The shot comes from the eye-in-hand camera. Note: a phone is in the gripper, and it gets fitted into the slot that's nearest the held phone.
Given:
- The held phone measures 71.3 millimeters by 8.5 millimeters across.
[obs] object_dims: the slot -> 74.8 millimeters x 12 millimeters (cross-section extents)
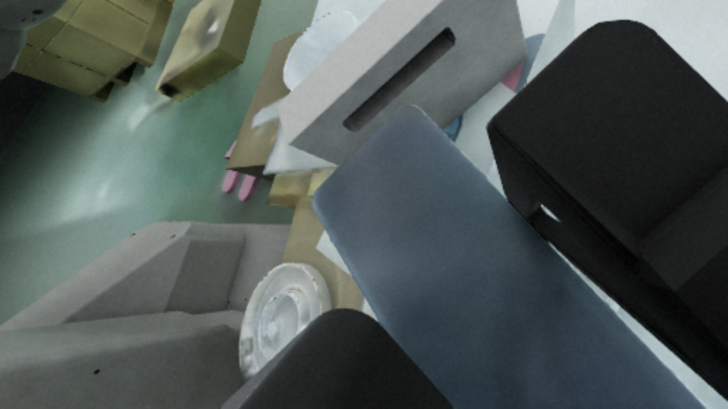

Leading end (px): (360, 150)
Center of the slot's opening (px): (398, 83)
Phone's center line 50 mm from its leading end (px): (421, 230)
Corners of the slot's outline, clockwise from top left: (340, 124), (448, 24), (457, 42), (355, 133)
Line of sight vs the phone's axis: 58°
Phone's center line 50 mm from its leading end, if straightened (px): (402, 236)
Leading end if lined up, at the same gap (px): (416, 105)
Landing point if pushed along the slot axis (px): (347, 124)
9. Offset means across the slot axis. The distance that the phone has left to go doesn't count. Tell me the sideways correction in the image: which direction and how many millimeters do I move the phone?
Right, 34.5 mm
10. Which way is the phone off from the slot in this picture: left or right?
left
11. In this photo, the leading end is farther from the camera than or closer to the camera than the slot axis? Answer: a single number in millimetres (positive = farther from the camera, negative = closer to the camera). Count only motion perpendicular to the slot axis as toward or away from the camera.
6.9
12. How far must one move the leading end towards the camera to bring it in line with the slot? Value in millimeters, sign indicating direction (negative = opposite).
6.9
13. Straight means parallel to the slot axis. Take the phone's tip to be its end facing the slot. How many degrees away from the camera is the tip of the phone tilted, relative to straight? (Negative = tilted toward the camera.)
-11°
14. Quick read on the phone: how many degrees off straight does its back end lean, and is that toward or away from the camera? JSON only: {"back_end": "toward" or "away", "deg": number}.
{"back_end": "away", "deg": 11}
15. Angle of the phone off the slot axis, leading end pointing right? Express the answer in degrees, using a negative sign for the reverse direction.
-7
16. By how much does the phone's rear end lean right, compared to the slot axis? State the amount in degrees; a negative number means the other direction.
7
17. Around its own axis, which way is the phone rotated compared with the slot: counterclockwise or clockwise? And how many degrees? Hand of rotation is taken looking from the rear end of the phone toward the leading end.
Clockwise, 1°
